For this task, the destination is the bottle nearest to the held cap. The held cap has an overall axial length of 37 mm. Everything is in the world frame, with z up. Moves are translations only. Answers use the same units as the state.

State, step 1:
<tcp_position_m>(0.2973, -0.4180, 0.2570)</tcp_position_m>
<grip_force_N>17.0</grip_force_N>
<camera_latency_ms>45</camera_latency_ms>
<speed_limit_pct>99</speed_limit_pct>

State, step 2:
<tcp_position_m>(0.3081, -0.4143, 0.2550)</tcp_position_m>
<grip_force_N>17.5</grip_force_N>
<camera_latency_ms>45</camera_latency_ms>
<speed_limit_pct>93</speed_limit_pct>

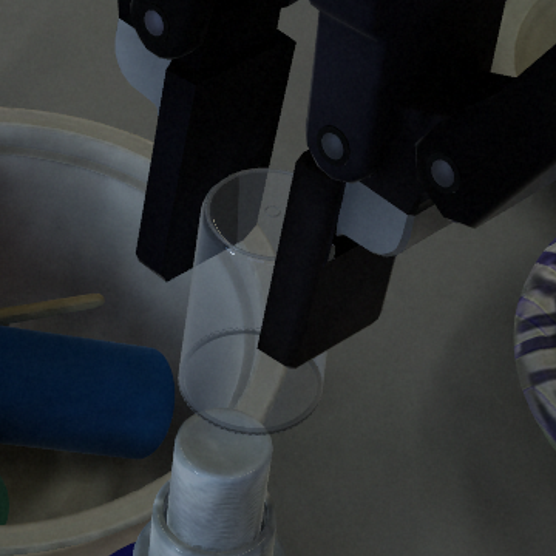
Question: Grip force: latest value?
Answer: 17.5 N
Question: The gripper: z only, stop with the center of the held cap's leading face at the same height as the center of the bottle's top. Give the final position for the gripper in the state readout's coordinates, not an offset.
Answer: (0.3081, -0.4143, 0.2402)
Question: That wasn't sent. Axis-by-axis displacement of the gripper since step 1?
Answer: (0.0108, 0.0037, -0.0020)
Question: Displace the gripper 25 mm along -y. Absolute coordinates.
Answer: (0.3081, -0.4393, 0.2550)
